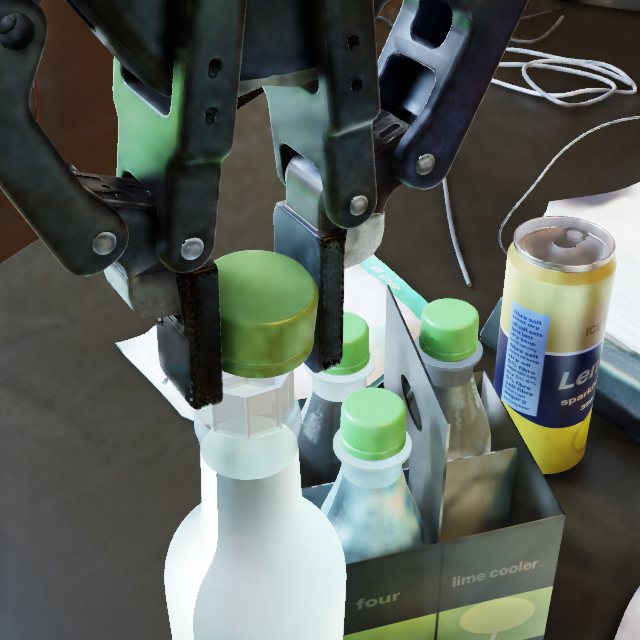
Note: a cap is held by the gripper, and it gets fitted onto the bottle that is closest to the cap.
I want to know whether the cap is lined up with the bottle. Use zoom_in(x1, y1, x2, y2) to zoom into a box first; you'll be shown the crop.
zoom_in(150, 220, 380, 450)
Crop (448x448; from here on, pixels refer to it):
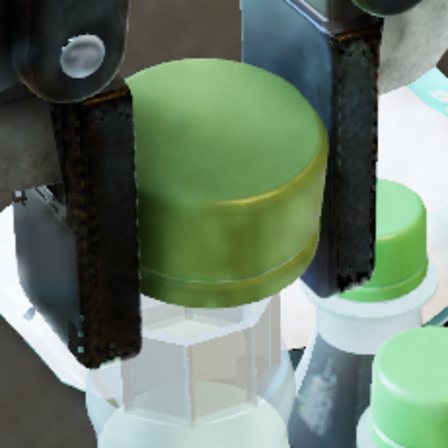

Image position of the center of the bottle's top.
(185, 287)

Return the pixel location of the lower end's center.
(204, 229)

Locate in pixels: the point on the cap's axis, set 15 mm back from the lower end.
(210, 133)

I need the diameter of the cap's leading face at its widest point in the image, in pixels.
230 px

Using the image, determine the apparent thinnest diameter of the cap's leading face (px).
153 px

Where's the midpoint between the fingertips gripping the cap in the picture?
(196, 291)

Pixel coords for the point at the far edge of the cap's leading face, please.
(201, 155)

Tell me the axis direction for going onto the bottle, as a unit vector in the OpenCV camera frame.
[0.00, 0.83, 0.56]

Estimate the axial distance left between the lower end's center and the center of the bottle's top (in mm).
5.5 mm

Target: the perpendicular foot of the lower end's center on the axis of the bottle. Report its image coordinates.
(184, 250)

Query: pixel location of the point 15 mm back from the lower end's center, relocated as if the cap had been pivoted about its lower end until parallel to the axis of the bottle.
(199, 123)

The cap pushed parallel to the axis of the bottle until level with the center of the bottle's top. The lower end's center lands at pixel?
(205, 266)

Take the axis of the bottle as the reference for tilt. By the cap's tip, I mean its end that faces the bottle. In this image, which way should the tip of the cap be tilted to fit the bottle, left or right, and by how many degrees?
Right, 4.7 degrees

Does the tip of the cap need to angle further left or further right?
Further right

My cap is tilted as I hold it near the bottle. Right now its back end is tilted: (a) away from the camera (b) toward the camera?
b

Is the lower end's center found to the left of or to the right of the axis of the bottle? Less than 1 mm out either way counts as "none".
right

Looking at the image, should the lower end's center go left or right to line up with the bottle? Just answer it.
left

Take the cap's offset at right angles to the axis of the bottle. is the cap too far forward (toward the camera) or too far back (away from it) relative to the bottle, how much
too far back, 4.0 mm

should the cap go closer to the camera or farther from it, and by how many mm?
closer to the camera, 4.0 mm
